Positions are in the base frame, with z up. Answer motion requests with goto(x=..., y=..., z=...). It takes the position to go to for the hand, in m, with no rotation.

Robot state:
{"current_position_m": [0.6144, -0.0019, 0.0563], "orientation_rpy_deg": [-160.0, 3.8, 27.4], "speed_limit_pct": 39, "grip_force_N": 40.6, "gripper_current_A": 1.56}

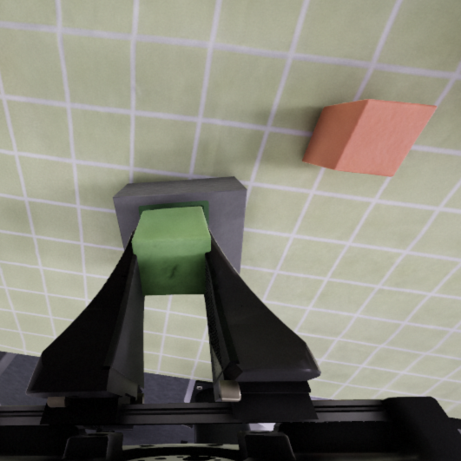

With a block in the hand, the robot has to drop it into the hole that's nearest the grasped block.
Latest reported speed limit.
39%

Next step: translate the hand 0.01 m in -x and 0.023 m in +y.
goto(x=0.6044, y=0.0211, z=0.0563)

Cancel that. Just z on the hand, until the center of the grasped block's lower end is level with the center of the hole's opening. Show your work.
Now at [0.6144, -0.0019, 0.0563]
Move by [0.0000, 0.0000, -0.0120]
x: 0.6144 + 0.0000 = 0.6144
y: -0.0019 + 0.0000 = -0.0019
z: 0.0563 - 0.0120 = 0.0443
So: goto(x=0.6144, y=-0.0019, z=0.0443)
